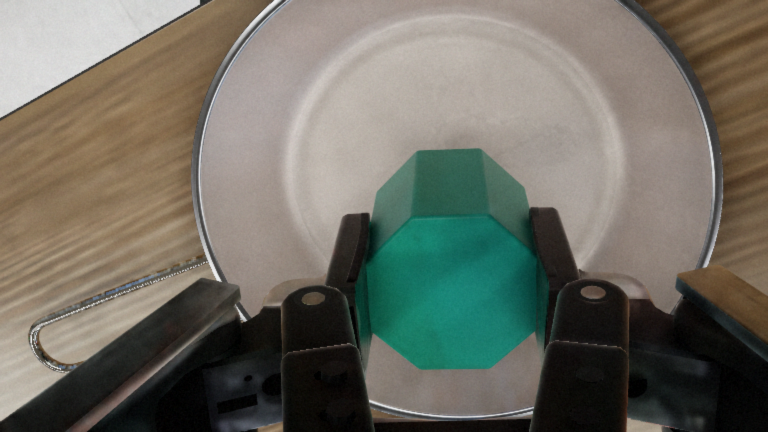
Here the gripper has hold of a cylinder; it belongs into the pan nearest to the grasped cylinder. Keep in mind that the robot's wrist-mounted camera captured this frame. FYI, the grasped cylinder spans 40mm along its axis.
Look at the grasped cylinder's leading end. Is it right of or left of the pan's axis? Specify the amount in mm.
right, 1.2 mm
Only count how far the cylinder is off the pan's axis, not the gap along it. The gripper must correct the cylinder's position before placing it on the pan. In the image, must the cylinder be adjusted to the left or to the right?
To the left
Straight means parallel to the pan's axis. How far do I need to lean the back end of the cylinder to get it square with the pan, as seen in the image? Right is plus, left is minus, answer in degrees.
-3°
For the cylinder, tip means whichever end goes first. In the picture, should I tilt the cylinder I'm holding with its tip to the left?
No
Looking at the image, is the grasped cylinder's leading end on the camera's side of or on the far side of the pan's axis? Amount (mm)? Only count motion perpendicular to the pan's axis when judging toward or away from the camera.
camera's side, 0.6 mm
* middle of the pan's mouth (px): (446, 212)
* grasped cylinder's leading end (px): (450, 217)
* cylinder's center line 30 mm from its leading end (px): (452, 274)
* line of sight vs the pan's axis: 25°
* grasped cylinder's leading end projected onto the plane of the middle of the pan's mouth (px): (451, 210)
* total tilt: 3°
